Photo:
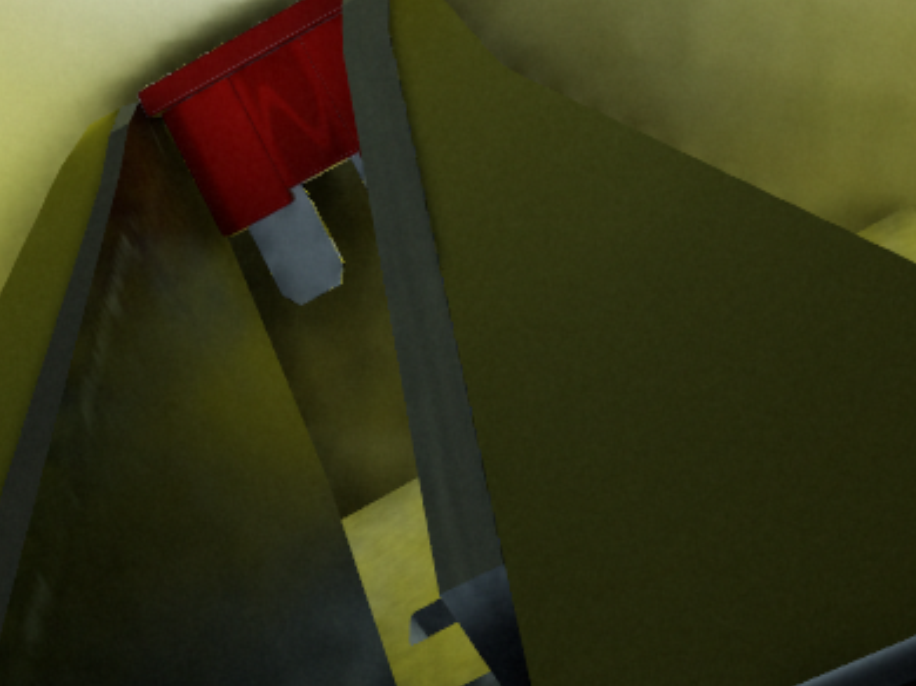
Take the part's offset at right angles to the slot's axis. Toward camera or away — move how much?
5.1 mm toward the camera.

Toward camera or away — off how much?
5.1 mm away from the camera.

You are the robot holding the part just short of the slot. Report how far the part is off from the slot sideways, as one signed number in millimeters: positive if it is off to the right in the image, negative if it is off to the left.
+4.2 mm

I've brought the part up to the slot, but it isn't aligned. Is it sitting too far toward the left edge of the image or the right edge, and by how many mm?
The right edge, 4.2 mm

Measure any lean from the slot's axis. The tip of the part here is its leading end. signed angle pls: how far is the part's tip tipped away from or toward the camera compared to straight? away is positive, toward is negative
-18°

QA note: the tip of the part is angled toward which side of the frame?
Left

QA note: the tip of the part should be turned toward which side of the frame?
Right
